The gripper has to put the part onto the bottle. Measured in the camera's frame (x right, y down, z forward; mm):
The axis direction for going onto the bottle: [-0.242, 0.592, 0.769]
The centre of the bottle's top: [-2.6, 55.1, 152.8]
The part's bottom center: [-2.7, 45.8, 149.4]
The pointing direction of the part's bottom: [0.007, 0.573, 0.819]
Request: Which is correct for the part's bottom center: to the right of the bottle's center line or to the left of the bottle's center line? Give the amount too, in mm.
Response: Left, 2.2 mm

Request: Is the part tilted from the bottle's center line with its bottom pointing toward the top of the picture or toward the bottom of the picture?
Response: Up

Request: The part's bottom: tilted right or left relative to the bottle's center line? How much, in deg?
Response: Right, 14°

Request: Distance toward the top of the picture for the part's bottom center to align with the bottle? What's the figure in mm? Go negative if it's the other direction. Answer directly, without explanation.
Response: -5.2
